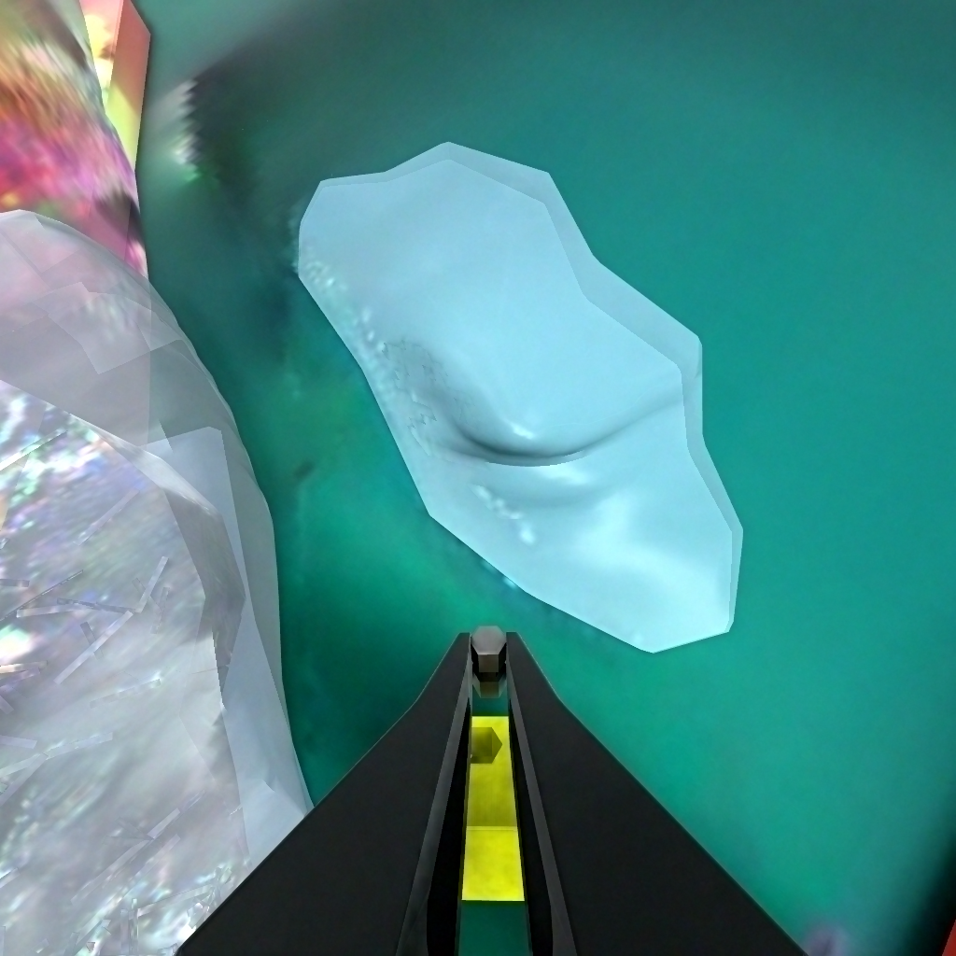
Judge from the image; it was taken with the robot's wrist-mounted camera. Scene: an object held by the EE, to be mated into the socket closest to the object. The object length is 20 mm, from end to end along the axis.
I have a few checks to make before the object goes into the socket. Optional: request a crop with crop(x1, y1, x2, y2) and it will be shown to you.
crop(350, 620, 580, 850)
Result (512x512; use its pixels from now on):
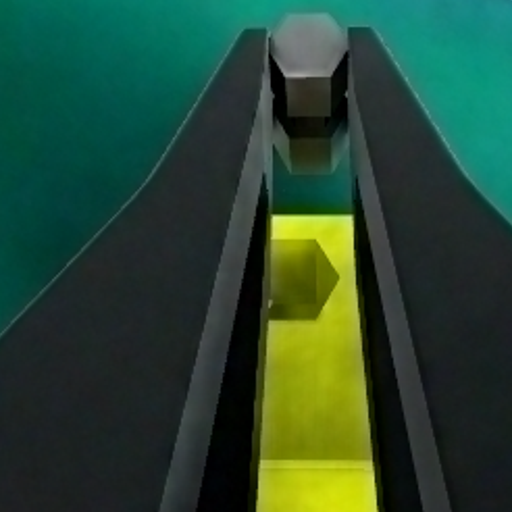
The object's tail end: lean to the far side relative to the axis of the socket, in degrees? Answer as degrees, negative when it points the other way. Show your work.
Leading end at (311, 143)
20 mm back along its center line: (307, 40)
If it were straight, that would be at (307, 7)
The difference has a component of 28.1 px to the near side
At about 5.51 px/mm, that's 28.1 / 5.51 = 5.1 mm
Its tail end leans asin(5.1 / 20) = 15° that way, so its leading end points to the far side
Final answer: -15
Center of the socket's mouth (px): (291, 277)
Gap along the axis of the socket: 22.4 mm
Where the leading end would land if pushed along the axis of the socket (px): (314, 280)
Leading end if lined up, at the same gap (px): (286, 140)
